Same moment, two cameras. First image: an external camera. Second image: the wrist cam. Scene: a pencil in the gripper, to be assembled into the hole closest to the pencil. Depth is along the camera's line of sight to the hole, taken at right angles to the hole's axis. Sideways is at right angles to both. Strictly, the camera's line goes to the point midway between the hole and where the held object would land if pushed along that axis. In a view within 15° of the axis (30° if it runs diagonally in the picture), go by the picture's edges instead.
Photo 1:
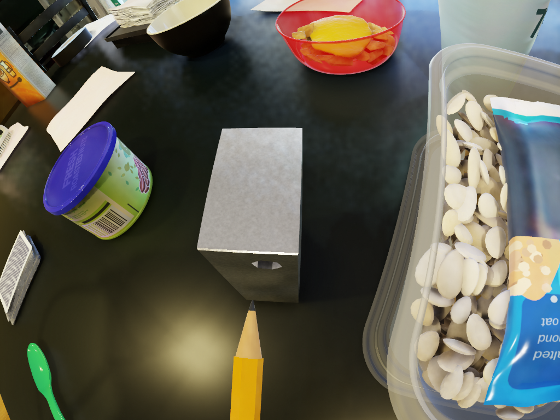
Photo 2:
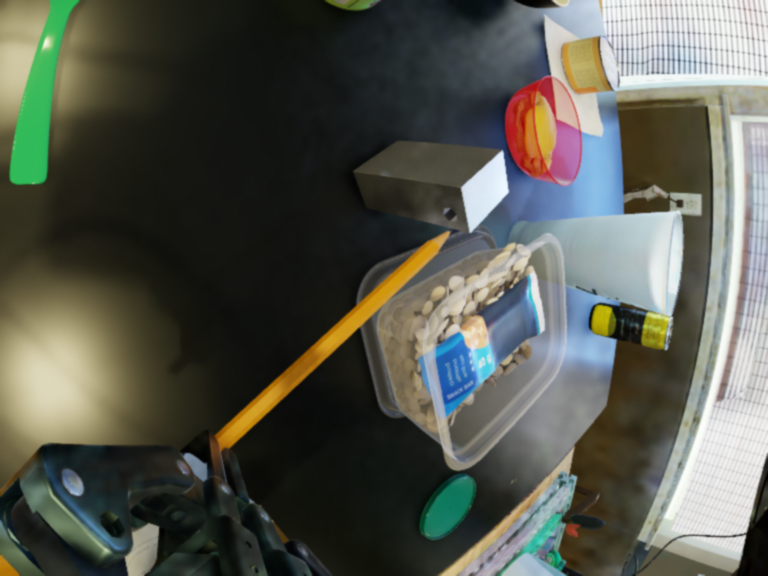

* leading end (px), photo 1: (252, 300)
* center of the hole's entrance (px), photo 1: (266, 265)
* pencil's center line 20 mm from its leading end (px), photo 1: (247, 371)
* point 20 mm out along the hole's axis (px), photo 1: (261, 326)
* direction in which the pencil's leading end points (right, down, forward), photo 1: [0.05, -0.91, 0.41]
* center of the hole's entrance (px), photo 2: (450, 214)
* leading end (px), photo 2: (451, 229)
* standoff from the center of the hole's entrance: 14 mm
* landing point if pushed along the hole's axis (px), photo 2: (465, 215)
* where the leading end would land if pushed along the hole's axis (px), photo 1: (256, 254)
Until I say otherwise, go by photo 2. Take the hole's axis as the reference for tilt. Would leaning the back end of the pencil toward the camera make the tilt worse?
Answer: No
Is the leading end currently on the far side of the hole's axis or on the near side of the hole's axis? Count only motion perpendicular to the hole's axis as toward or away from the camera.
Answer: near side
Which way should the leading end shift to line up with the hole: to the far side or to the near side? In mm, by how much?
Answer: far side, 9 mm
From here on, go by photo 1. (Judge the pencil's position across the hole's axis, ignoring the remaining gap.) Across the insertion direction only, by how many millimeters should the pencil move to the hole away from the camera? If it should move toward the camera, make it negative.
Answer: +10 mm
